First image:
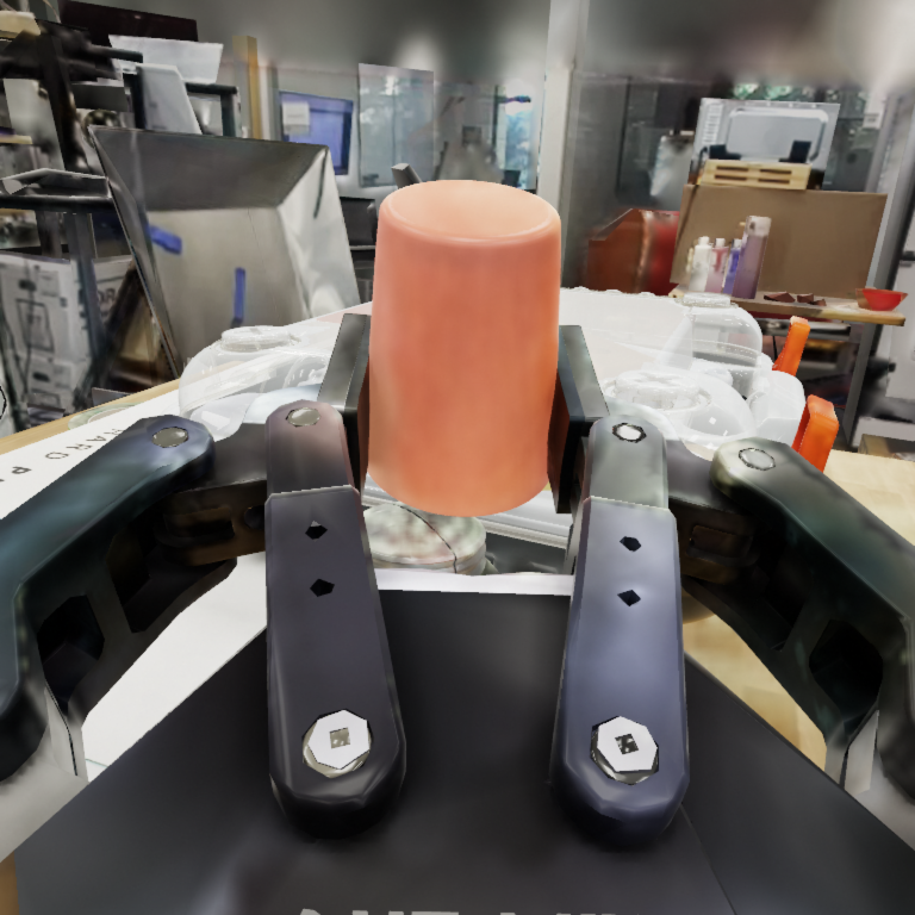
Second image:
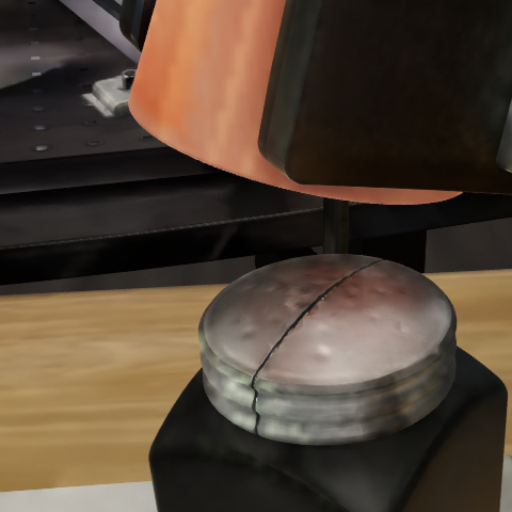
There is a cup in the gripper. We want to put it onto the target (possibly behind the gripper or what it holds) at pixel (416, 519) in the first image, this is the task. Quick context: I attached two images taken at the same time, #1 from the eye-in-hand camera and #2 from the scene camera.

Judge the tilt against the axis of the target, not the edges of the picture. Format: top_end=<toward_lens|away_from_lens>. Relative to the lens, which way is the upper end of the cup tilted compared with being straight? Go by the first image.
top_end=toward_lens

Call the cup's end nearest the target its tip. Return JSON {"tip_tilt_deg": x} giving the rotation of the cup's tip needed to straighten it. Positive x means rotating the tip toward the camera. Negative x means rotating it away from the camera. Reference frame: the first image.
{"tip_tilt_deg": 17.0}

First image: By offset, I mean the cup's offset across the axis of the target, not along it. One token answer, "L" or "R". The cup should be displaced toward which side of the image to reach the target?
L

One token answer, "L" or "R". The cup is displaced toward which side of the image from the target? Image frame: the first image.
R

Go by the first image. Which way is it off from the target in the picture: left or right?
Right
